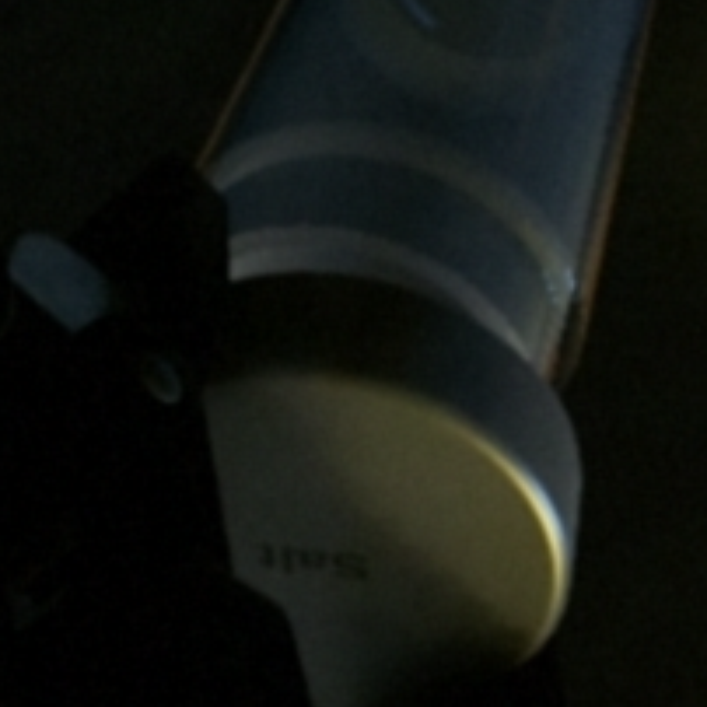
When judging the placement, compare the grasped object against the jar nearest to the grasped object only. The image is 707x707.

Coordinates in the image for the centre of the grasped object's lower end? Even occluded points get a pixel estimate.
(339, 457)

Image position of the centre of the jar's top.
(364, 317)

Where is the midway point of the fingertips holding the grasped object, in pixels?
(295, 375)

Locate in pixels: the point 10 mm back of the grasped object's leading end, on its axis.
(320, 534)

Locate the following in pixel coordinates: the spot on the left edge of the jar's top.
(167, 249)

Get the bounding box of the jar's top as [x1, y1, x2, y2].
[167, 142, 572, 468]

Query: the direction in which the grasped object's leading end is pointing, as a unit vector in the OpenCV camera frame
[0.18, -0.67, 0.72]

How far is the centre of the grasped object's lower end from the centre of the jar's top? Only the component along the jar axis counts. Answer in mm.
19.7 mm

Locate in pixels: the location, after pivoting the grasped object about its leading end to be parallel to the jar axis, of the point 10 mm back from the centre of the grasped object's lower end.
(314, 534)

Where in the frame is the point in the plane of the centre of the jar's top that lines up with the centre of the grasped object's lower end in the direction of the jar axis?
(384, 323)

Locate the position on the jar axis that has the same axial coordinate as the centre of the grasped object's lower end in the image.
(317, 450)

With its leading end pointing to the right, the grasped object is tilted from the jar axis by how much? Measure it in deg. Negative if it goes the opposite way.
-3

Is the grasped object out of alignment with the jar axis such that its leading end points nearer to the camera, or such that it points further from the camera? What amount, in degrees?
Further, 1 deg

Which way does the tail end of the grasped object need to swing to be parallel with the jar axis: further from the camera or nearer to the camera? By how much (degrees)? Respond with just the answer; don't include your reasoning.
Further, 1 deg
